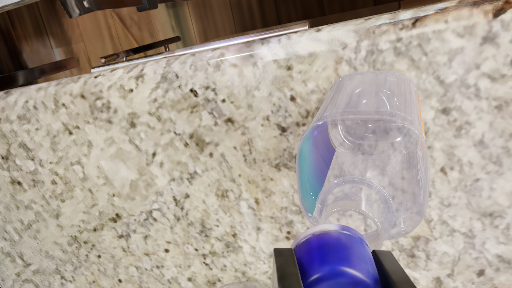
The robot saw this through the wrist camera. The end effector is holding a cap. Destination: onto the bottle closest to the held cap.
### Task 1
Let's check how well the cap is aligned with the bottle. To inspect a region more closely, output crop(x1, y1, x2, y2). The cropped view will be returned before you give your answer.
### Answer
crop(230, 118, 400, 288)
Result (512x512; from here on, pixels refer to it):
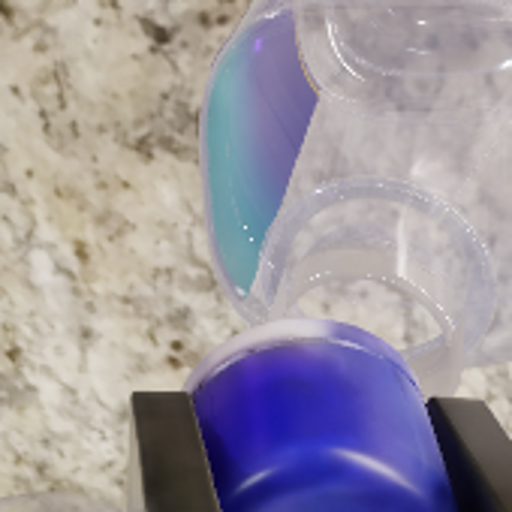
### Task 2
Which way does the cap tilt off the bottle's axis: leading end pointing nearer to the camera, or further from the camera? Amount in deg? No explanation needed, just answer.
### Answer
nearer, 4 degrees
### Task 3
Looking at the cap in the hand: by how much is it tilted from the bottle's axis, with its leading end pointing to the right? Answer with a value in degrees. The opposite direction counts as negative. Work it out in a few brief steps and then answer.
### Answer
Leading end at (297, 416)
10 mm back along its center line: (309, 474)
If it were straight, that would be at (285, 464)
The difference has a component of 25.8 px to the right
At about 8.71 px/mm, that's 25.8 / 8.71 = 3.0 mm
Its tail end leans asin(3.0 / 10) = 17° that way, so its leading end points to the left
=> -17
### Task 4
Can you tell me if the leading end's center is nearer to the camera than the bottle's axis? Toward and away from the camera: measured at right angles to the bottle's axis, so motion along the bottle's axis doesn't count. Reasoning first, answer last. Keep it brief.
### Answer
Leading end at (297, 416), bottle at (361, 354)
Gap along the axis ≈ 10.0 mm
Pushed straight on, it lands at (307, 373)
Its miss has a component of 32.0 px further from the camera
Scale that way ≈ 6.59 px/mm
Offset = 32.0 / 6.59 = 4.9 mm
=> no
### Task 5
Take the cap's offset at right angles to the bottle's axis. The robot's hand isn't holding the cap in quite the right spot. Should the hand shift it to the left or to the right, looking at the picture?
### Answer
It should shift it to the right.
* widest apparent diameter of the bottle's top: 203 px
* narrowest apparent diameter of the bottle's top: 168 px
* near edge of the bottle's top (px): (380, 268)
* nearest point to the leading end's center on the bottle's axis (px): (353, 397)
